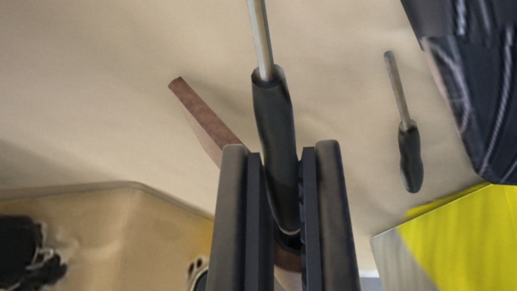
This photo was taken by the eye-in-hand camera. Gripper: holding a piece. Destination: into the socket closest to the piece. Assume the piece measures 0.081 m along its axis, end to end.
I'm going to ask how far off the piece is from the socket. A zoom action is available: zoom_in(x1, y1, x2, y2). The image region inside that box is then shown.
zoom_in(210, 110, 380, 280)
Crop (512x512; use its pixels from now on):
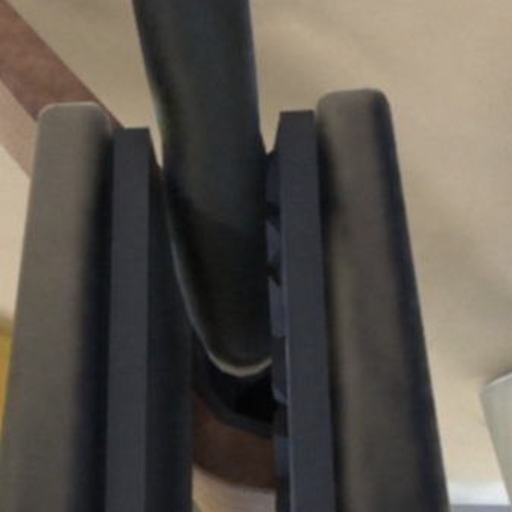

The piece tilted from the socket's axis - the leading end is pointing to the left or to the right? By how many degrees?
0.3° right

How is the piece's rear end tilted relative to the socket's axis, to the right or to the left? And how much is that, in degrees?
0.3° left

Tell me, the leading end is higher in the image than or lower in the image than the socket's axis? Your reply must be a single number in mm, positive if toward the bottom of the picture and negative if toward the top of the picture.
+1

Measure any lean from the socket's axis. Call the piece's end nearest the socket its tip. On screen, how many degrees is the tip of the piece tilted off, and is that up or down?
12.1°, down

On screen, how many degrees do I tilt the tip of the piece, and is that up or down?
12.1°, up

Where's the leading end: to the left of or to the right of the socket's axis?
Left

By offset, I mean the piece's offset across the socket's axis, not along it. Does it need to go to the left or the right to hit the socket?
right

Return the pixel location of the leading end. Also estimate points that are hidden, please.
(242, 343)

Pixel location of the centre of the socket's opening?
(273, 345)

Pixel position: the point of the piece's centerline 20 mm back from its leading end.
(219, 194)

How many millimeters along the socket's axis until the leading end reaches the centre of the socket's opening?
Can't tell exactly from nearly end-on: about 0 to 13 mm. A side view would help.

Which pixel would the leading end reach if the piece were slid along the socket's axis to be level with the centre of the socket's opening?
(245, 353)

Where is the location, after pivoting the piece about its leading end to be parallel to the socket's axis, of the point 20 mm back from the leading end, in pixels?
(222, 260)

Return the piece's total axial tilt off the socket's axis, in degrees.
12.1

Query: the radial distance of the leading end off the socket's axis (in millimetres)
2
